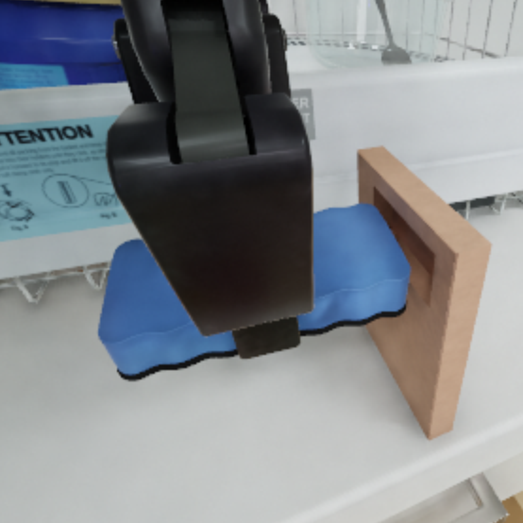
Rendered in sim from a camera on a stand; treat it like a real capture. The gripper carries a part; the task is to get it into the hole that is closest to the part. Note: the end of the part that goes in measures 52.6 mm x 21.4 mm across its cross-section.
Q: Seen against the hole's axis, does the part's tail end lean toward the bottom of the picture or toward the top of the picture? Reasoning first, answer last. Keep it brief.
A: Leading end at (391, 252)
50 mm back along its center line: (275, 276)
If it were straight, that would be at (276, 282)
The difference has a component of 6.1 px toward the top of the picture
At about 2.51 px/mm, that's 6.1 / 2.51 = 2.4 mm
Its tail end leans asin(2.4 / 50) = 3° that way, so its leading end points toward the bottom of the picture
Answer: Up
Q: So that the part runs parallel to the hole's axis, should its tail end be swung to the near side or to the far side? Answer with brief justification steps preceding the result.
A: If it were straight, the part would be seen about 69° from end-on
It's seen about 73° from end-on
Its tail end leans 73 - 69 = 4° to the far side, so its leading end points to the near side
Answer: Near side
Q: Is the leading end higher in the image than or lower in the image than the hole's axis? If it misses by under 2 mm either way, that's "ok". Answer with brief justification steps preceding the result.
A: Leading end at (391, 252), hole at (399, 241)
Gap along the axis ≈ 2.2 mm
Pushed straight in, it lands at (396, 251)
Its miss has a component of 9.0 px toward the bottom of the picture
Scale that way ≈ 2.32 px/mm
Offset = 9.0 / 2.32 = 3.9 mm
Answer: Lower
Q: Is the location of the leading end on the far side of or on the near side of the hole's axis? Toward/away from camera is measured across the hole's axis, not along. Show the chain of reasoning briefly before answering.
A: Leading end at (391, 252), hole at (399, 241)
Gap along the axis ≈ 2.2 mm
Pushed straight in, it lands at (396, 251)
Its miss has a component of 5.1 px to the far side
Scale that way ≈ 0.86 px/mm
Offset = 5.1 / 0.86 = 5.9 mm
Answer: Far side
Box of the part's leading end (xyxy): [374, 203, 414, 307]
